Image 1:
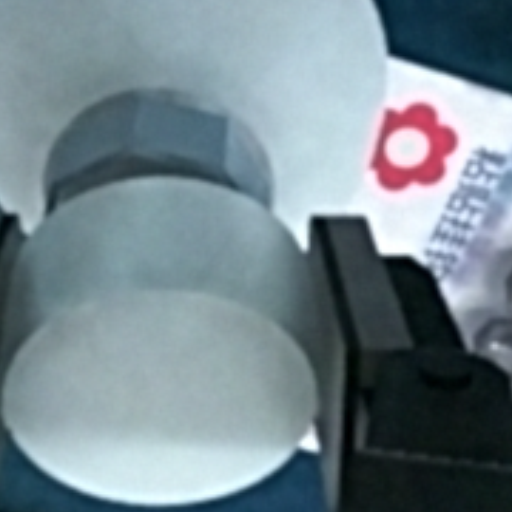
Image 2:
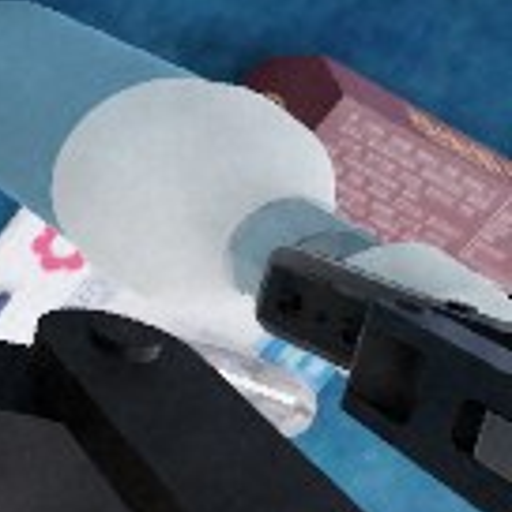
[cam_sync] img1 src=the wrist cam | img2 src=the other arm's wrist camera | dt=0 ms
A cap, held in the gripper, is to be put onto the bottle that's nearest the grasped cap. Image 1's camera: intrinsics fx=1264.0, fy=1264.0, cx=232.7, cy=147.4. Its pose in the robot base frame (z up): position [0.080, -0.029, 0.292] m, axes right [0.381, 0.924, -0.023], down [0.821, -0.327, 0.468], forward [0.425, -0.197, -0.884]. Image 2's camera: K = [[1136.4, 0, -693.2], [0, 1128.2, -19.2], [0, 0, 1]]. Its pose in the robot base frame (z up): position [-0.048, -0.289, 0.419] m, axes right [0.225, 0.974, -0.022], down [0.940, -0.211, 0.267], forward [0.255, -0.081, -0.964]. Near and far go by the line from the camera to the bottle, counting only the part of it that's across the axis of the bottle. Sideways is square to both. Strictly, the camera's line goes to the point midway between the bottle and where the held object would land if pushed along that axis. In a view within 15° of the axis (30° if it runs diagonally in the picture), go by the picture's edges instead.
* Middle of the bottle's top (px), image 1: (149, 249)
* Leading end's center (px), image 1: (162, 295)
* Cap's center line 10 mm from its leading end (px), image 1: (161, 356)
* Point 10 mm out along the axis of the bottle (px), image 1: (142, 294)
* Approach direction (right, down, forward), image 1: [0.02, -0.47, 0.88]
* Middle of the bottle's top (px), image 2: (330, 278)
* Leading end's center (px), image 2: (376, 301)
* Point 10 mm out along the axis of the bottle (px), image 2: (365, 299)
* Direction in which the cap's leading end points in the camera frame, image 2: [-0.01, -0.42, 0.91]
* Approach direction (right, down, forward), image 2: [0.02, -0.27, 0.96]
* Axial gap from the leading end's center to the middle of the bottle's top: 10.4 mm
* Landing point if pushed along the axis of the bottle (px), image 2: (340, 279)
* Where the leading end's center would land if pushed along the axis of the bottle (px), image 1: (168, 248)

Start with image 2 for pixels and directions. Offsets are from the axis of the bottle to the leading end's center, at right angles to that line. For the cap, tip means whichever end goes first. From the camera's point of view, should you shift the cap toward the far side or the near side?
The near side

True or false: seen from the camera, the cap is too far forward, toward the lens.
False

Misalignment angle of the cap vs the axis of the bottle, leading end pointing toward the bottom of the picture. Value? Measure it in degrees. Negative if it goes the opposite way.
-7

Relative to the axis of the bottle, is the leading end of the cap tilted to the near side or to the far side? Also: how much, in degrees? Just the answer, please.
6 deg to the near side

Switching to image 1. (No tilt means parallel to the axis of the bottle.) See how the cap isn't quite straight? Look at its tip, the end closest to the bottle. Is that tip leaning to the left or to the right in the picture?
Left

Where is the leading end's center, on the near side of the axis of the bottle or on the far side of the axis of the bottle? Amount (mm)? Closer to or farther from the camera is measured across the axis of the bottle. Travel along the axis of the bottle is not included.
0.5 mm to the near side
